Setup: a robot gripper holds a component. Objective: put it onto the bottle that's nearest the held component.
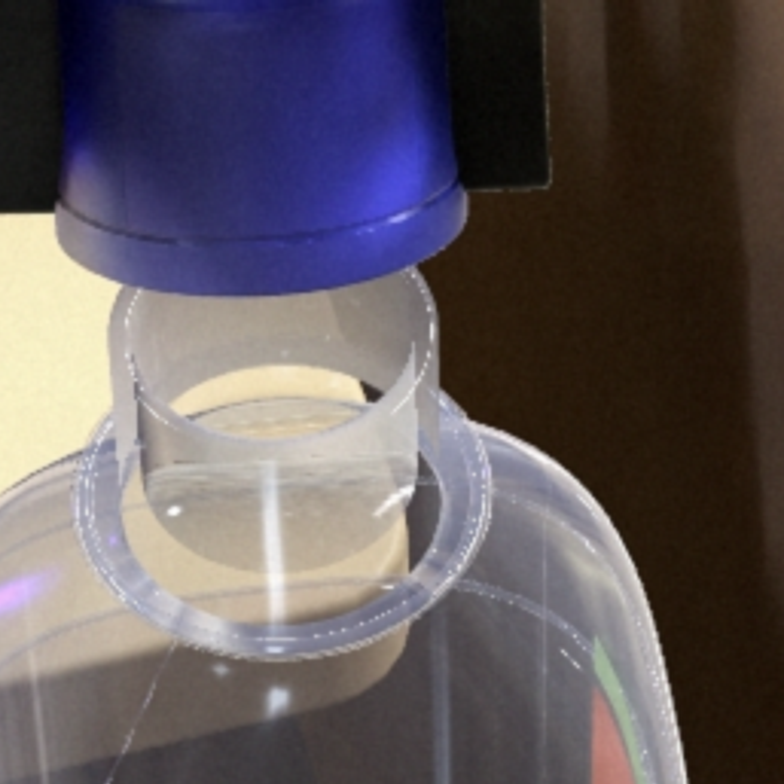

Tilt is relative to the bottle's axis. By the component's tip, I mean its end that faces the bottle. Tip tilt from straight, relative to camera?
27° toward the camera.
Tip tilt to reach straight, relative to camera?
27° away from the camera.
